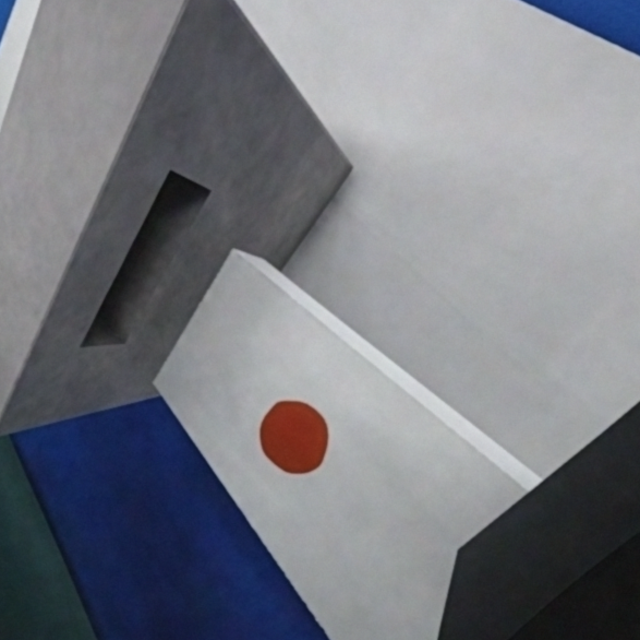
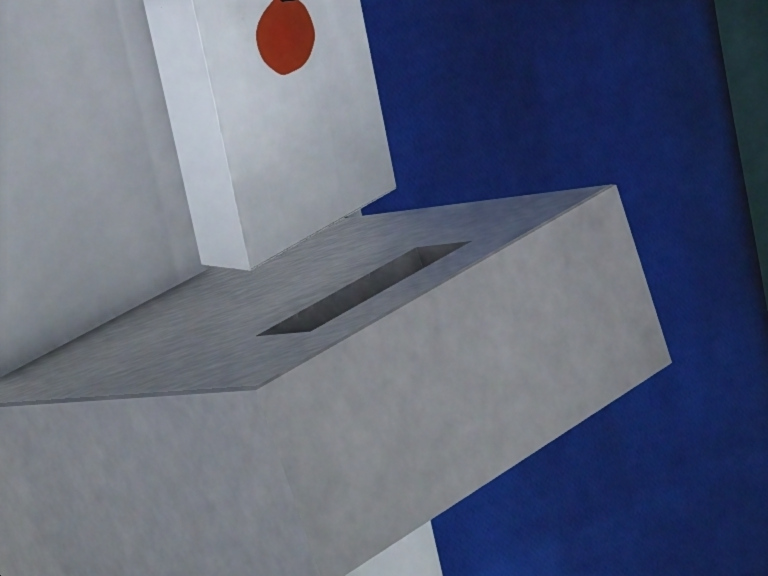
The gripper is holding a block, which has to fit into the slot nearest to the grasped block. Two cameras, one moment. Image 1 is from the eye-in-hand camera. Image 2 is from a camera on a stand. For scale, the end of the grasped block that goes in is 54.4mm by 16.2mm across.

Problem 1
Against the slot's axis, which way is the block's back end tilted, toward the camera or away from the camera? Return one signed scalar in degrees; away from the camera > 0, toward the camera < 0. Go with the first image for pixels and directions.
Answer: -10
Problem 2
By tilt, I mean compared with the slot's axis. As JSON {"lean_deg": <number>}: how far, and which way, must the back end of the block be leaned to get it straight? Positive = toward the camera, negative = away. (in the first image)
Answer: {"lean_deg": -10}
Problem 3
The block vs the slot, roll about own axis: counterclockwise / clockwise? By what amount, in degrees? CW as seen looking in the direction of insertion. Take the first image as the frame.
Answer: Counterclockwise, 2°
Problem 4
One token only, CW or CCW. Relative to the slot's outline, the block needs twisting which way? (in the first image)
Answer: CW
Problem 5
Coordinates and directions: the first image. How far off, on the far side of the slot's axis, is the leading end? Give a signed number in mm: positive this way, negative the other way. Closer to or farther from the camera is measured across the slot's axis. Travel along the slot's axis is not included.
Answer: +25.6
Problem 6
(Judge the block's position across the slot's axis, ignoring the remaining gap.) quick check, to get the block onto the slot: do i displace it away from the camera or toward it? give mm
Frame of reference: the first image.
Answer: toward the camera, 25.6 mm
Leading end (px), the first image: [205, 323]
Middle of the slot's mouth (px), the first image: [143, 271]
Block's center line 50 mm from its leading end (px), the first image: [310, 436]
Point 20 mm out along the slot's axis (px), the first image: [186, 312]
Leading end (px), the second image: [300, 226]
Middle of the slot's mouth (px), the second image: [365, 287]
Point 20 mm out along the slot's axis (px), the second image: [338, 208]
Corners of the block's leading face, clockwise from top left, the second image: [201, 265], [348, 183], [397, 188], [250, 271]
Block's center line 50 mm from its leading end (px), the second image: [259, 29]
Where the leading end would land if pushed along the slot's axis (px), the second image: [319, 281]
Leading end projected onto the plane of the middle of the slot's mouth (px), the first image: [178, 298]
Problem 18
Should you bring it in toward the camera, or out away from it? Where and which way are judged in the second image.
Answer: In toward the camera
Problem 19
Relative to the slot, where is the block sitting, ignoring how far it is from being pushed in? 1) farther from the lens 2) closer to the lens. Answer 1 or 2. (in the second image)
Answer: 1
